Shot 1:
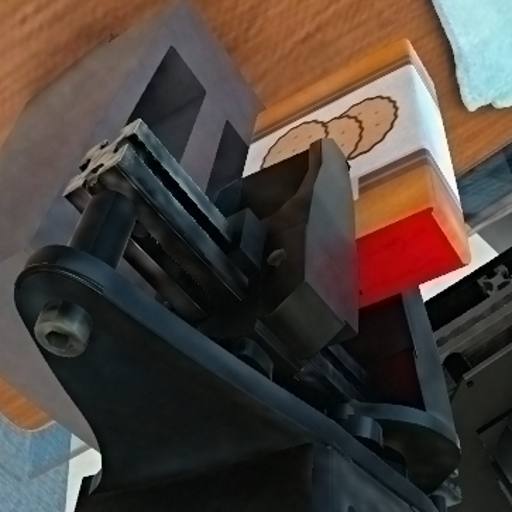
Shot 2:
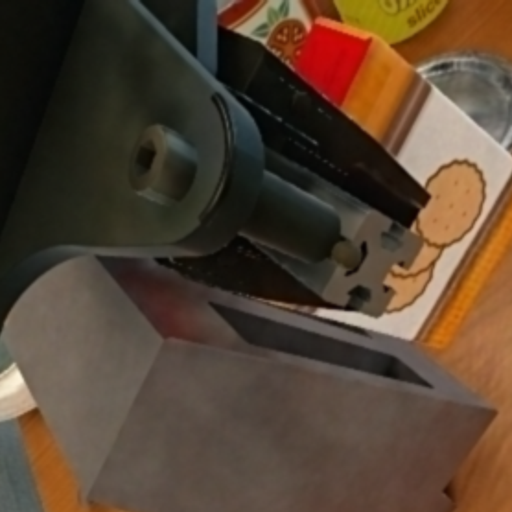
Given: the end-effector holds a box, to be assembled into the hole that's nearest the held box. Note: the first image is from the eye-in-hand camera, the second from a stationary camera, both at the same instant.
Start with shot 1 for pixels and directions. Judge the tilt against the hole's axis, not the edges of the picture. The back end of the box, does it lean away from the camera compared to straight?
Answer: No
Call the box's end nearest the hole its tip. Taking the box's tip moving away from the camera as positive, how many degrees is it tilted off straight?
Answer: 2°
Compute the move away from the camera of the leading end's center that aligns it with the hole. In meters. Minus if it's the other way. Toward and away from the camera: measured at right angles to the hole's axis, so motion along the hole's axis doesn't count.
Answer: 0.0049
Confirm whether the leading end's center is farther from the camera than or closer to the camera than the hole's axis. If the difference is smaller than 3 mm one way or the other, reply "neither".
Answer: Closer
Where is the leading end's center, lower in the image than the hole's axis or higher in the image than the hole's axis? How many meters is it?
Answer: 0.0032 m lower
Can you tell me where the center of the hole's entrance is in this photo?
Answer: x=226, y=213
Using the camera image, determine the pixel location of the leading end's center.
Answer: x=257, y=212
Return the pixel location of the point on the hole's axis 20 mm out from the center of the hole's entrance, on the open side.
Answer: x=292, y=181
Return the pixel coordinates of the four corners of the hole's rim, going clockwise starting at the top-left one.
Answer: x=226, y=118, x=259, y=161, x=229, y=341, x=178, y=291
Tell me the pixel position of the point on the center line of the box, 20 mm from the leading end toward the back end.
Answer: x=327, y=180
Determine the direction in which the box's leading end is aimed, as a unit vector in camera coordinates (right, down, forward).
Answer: [-0.87, 0.41, 0.28]
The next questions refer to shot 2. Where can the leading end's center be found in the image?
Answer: x=344, y=312
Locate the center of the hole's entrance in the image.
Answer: x=338, y=351
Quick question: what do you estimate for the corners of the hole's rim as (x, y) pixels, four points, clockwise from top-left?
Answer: x=205, y=300, x=395, y=356, x=436, y=389, x=247, y=343
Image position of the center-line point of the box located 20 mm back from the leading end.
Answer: x=386, y=235
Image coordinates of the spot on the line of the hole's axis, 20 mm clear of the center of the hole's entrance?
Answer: x=380, y=281
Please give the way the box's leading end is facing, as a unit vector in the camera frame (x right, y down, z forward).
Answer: [-0.46, 0.83, 0.32]
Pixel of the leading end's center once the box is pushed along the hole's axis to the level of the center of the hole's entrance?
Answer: x=323, y=348
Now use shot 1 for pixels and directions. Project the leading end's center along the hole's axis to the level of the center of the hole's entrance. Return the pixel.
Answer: x=224, y=228
